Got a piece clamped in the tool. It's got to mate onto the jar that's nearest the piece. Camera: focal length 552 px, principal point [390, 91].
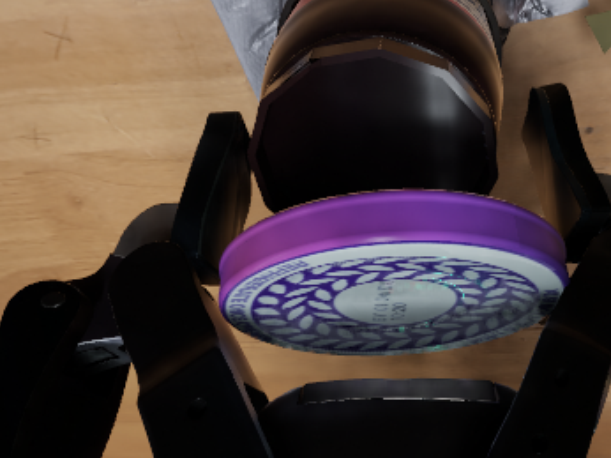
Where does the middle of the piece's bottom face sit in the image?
[393, 271]
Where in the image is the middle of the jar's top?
[371, 165]
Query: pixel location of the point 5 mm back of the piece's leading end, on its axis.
[395, 296]
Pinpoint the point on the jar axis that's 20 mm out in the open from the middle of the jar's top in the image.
[363, 220]
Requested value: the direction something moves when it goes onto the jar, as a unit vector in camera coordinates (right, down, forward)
[0.05, -0.44, 0.89]
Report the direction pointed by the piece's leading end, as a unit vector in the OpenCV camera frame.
[-0.05, -0.78, 0.63]
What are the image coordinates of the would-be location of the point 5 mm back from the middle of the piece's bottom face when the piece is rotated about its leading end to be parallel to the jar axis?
[392, 290]
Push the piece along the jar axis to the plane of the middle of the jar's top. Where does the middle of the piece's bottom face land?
[399, 188]
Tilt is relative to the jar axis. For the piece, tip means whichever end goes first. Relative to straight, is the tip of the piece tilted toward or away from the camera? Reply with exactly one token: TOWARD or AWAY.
TOWARD
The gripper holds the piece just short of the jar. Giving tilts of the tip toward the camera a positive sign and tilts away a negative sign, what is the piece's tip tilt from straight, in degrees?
+24.1°
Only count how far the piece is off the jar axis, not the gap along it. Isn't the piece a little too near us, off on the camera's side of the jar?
No
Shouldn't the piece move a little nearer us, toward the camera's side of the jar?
Yes
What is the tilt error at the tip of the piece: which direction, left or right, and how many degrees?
Left, 7.8°
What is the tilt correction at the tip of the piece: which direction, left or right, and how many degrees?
Right, 7.8°
